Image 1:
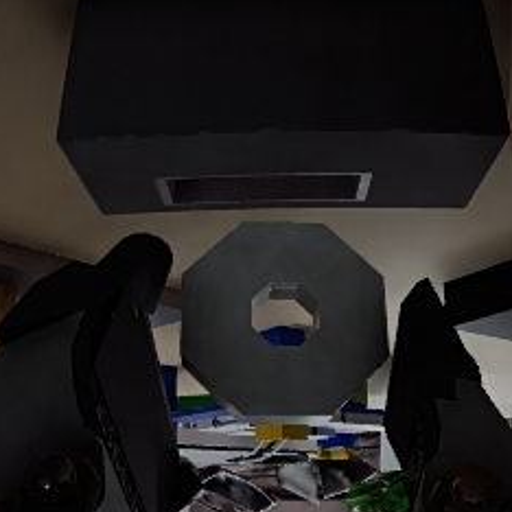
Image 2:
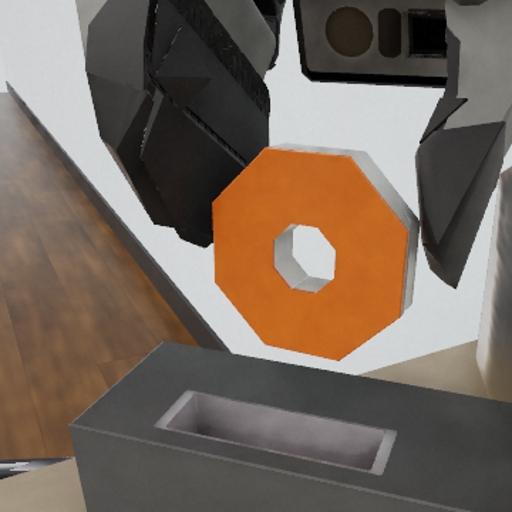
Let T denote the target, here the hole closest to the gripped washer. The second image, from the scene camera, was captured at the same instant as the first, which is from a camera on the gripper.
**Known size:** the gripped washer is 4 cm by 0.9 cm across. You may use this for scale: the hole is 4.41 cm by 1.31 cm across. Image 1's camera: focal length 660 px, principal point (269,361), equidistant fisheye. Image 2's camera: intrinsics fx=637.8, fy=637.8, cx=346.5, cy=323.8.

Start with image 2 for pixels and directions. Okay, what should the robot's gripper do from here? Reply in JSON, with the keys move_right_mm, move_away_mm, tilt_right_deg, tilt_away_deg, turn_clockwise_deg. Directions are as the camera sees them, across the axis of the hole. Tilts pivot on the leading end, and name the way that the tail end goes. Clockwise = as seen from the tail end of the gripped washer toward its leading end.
{"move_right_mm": -7.3, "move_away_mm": -8.2, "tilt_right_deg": -2, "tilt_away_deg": -5, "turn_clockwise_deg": -5}
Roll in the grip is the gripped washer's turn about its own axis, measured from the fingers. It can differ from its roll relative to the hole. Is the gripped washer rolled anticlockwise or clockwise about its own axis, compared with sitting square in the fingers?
clockwise
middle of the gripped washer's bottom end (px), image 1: (281,231)
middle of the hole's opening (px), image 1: (263,188)
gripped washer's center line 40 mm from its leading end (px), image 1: (285,420)
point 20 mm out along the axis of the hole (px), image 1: (264,269)
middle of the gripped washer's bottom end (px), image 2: (309,345)
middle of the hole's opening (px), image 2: (275,428)
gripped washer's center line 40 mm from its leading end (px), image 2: (316,149)
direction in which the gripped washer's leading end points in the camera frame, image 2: [-0.05, 0.92, 0.39]
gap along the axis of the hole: 15.2 mm
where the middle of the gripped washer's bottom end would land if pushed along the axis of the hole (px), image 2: (309,405)
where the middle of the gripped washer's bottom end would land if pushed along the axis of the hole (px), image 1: (280,167)
